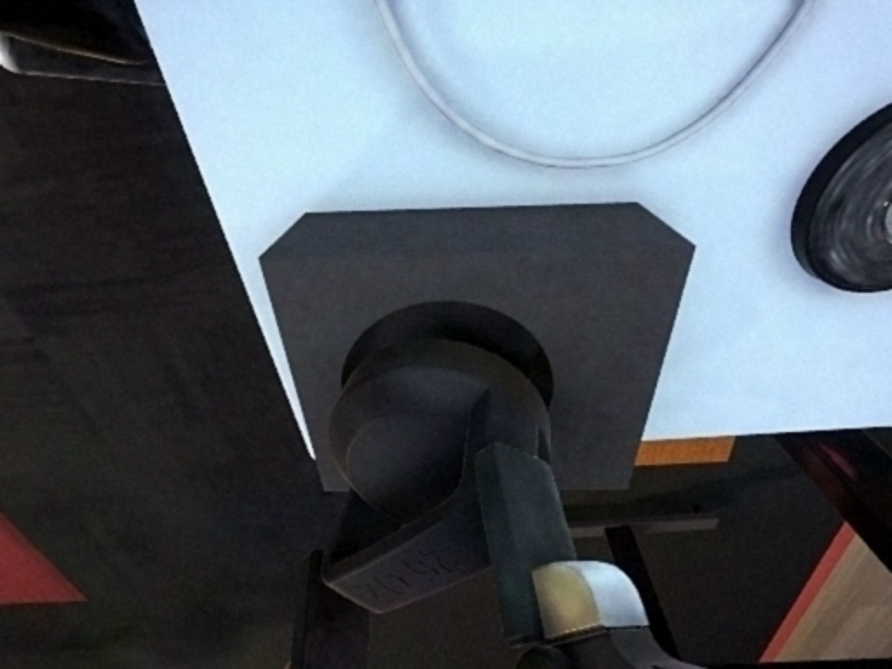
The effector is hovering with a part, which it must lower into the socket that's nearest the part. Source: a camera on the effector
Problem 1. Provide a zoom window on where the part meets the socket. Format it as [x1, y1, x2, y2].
[230, 230, 650, 650]
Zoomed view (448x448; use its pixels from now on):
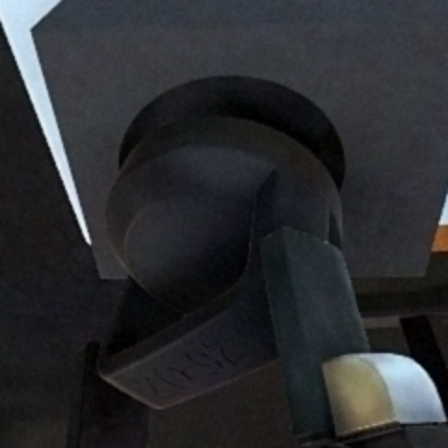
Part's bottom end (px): (227, 207)
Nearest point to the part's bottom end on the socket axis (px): (230, 194)

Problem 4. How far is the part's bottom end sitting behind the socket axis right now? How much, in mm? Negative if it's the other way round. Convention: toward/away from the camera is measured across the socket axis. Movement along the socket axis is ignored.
6
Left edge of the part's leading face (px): (120, 193)
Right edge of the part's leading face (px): (339, 223)
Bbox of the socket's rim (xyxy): [119, 75, 344, 252]
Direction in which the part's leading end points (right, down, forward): [0.16, -0.54, 0.83]
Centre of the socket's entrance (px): (231, 175)
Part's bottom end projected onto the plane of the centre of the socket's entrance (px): (228, 187)

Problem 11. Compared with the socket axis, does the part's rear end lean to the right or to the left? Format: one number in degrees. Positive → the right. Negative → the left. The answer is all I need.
-8

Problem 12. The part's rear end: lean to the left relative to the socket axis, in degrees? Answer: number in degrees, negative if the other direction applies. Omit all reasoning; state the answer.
8

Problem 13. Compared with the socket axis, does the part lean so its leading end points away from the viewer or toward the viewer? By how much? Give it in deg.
Toward, 1 deg
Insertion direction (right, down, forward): [0.02, -0.53, 0.85]
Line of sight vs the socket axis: 40 deg
